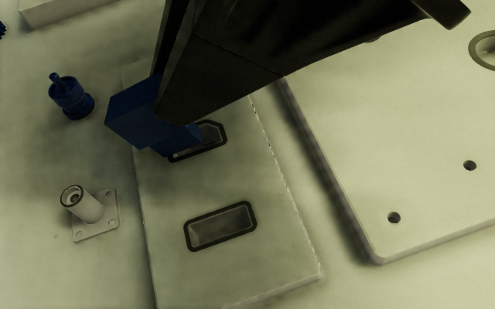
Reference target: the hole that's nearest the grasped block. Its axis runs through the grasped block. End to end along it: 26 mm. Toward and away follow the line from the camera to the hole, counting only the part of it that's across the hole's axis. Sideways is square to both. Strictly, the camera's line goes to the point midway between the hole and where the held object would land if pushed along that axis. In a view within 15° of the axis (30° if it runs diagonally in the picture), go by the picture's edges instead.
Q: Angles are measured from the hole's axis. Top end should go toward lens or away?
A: toward
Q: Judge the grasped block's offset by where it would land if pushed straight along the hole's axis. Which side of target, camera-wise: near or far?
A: Near.
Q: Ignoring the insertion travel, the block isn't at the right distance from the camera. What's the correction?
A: Move it farther from the camera.
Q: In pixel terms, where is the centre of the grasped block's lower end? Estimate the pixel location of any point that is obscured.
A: (183, 141)
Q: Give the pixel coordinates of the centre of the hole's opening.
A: (194, 138)
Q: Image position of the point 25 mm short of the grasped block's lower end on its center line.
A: (134, 100)
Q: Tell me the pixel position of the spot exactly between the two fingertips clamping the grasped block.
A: (169, 107)
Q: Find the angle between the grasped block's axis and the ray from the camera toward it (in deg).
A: 52.8 degrees
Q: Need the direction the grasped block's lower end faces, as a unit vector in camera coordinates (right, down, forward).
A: [0.49, 0.50, 0.71]
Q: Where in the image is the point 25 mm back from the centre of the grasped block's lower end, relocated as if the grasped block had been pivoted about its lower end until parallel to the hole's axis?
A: (157, 96)
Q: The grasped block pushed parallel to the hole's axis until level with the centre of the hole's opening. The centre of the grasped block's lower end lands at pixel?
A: (187, 148)
